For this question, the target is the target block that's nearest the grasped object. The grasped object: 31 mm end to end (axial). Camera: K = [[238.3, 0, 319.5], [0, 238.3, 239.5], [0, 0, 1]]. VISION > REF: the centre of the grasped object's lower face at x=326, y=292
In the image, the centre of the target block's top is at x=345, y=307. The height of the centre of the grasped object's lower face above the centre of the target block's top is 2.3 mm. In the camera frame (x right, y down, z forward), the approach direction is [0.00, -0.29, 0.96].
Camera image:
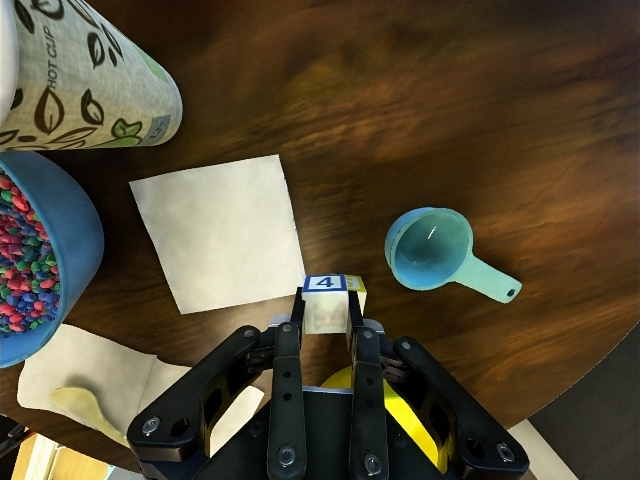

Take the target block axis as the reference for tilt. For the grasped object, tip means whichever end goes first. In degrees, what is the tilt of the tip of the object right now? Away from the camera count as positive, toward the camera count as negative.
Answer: +5°

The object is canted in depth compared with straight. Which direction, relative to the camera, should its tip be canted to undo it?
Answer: Toward the camera

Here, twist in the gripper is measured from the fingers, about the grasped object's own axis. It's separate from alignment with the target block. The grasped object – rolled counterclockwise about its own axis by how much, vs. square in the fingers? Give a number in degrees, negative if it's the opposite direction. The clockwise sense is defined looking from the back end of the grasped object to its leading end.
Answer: 8

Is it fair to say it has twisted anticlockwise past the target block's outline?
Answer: Yes

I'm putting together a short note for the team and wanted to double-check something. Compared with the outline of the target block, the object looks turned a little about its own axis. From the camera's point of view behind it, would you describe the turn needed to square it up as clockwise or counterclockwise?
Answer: Clockwise

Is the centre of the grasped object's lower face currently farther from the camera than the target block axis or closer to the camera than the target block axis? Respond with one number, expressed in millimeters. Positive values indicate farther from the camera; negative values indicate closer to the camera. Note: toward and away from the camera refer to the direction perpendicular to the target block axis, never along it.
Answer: -16.2

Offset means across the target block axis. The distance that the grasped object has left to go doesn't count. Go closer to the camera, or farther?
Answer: Farther.

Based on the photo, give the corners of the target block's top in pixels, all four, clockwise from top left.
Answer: x=329, y=288, x=367, y=292, x=361, y=324, x=325, y=321

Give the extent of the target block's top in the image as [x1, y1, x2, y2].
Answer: [325, 288, 367, 324]

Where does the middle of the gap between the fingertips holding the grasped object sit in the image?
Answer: x=326, y=299

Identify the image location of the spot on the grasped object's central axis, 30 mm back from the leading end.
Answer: x=326, y=312

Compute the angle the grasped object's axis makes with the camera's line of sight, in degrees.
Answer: 25°

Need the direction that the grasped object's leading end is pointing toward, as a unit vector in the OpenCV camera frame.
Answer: [0.03, -0.21, 0.98]

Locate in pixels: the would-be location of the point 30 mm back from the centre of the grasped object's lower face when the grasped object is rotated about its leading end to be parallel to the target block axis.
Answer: x=327, y=315

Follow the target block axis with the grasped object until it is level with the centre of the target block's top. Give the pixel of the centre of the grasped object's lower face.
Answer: x=326, y=291

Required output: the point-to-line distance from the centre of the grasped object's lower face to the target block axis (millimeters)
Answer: 21.1 mm
